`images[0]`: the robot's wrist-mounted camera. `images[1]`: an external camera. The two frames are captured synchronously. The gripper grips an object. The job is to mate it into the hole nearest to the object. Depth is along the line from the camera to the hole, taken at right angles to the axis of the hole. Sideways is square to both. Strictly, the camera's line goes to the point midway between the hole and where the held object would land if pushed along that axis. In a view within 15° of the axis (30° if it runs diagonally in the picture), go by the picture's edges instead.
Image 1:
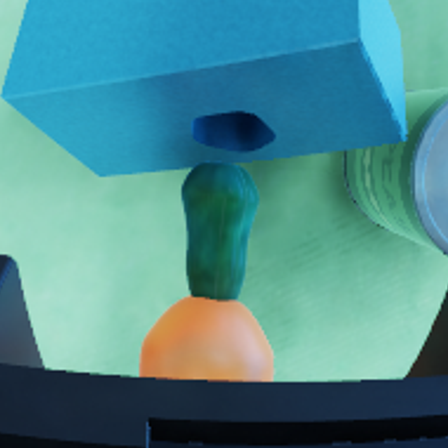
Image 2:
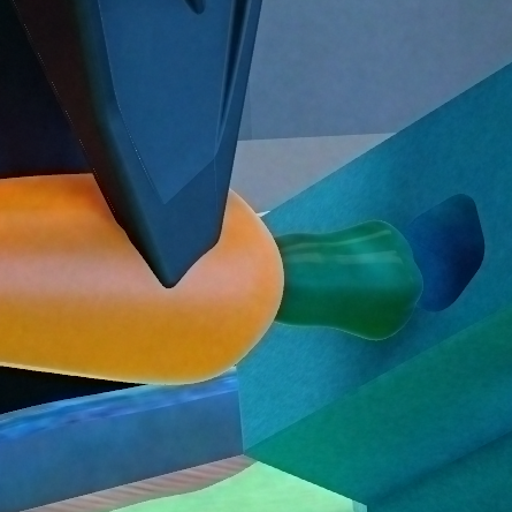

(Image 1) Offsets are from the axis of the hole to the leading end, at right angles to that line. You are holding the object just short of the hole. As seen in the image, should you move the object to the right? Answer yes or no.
Yes

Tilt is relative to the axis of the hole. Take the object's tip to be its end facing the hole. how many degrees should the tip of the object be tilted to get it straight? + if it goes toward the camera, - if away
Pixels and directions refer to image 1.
-18.4°

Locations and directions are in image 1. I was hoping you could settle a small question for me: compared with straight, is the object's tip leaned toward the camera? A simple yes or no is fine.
Yes

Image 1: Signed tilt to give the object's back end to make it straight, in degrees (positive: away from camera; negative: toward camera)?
-18.4°

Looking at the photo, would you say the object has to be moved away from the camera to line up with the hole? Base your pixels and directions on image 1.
No

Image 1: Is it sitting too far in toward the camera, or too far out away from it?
Too far out away from it
